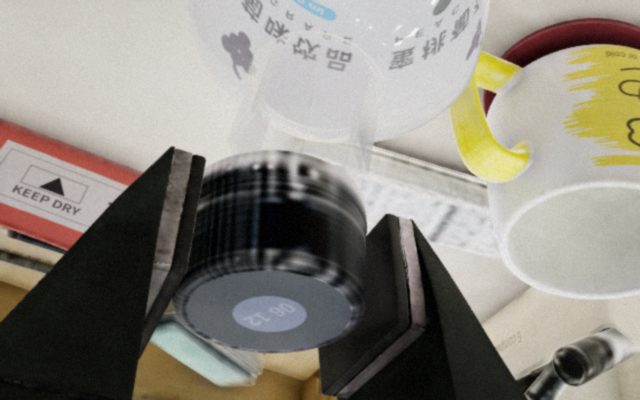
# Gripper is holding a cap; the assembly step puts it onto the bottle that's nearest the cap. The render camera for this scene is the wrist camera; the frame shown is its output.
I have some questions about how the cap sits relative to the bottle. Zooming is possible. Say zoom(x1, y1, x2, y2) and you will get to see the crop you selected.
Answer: zoom(90, 60, 430, 400)
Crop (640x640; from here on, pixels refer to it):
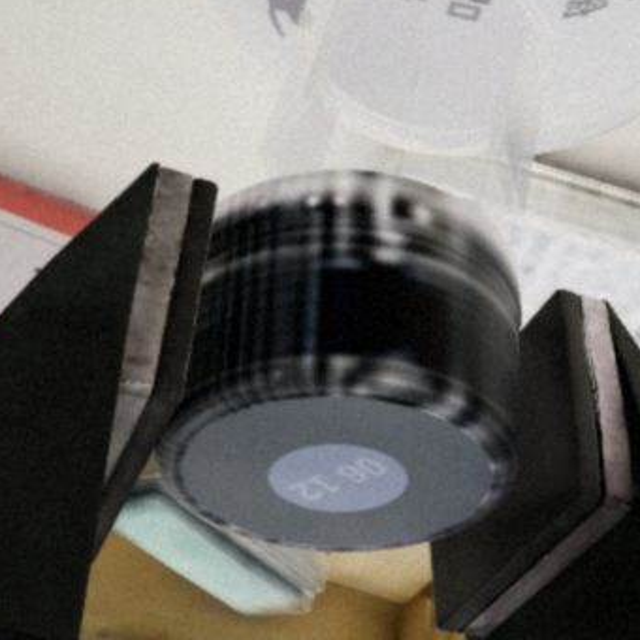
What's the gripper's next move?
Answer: Swing the cap's rear end 10° left, pivoting on its leading end. Shift the cap 1.4 mm right and 1.9 mm toward the camera. Then guide it straight on.
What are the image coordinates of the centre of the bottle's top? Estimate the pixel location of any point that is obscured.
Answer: [389, 184]
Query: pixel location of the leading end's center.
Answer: [346, 283]
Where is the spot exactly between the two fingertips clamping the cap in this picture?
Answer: [334, 329]
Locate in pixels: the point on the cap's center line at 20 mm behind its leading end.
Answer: [337, 476]
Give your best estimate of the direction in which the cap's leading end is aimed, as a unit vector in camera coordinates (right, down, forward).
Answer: [-0.01, -0.78, 0.62]
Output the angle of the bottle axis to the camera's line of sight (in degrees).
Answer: 48°
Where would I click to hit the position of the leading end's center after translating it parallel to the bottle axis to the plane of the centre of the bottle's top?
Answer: [371, 193]
